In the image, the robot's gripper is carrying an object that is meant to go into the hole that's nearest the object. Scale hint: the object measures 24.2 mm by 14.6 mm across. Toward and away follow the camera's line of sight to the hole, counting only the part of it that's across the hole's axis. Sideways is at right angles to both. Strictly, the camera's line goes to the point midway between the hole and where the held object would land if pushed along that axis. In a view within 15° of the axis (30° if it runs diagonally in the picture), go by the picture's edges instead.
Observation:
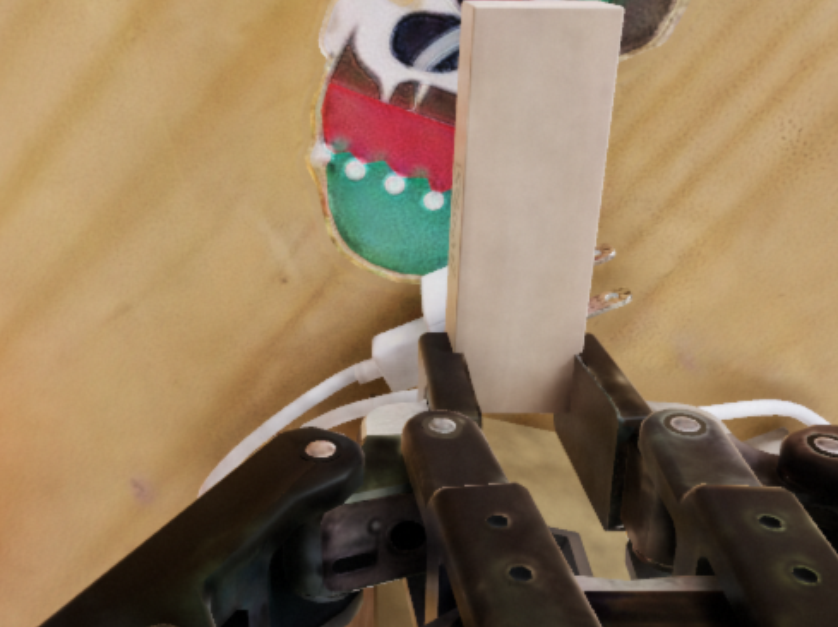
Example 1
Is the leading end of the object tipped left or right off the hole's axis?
right
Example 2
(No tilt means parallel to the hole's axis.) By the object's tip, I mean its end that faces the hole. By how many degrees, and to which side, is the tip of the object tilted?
14.0° to the right
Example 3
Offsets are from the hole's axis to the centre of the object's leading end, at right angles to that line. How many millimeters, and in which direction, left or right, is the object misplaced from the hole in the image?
14.4 mm, left
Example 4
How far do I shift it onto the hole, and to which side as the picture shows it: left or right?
14.4 mm to the right
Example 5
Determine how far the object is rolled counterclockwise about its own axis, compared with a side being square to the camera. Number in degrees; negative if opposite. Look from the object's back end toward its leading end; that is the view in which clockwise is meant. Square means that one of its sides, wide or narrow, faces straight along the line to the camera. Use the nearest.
12.5
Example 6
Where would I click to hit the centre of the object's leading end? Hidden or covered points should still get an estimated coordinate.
(505, 394)
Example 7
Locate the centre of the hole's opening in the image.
(517, 554)
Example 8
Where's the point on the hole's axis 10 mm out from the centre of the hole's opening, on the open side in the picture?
(532, 519)
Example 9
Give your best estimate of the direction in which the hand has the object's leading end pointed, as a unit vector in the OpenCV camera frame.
[-0.01, 0.93, 0.37]
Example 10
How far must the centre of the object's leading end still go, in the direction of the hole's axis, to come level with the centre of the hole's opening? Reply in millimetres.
36.9 mm
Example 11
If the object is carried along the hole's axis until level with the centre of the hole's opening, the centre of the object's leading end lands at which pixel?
(452, 531)
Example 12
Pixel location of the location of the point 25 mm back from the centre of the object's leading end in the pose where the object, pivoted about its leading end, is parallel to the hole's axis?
(548, 286)
